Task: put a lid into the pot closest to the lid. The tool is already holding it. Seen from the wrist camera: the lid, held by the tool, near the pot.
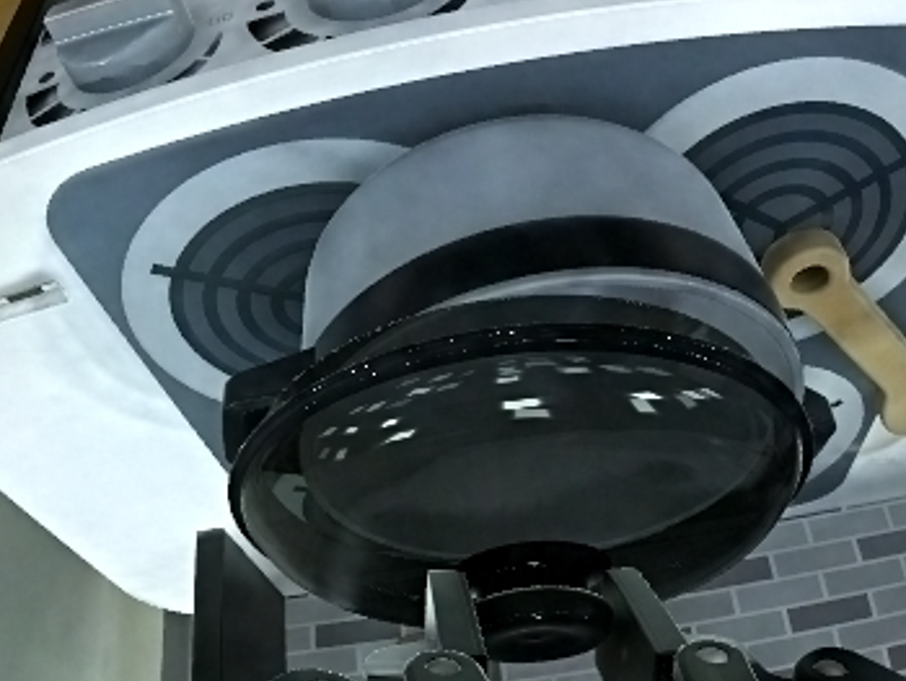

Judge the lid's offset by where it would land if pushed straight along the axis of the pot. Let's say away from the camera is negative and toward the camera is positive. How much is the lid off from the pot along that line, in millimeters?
+23.5 mm
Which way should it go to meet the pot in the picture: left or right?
Right
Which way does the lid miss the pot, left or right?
left
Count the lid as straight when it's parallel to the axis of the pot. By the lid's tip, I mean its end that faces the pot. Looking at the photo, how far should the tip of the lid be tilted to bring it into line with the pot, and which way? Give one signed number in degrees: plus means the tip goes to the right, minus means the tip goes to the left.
-3°
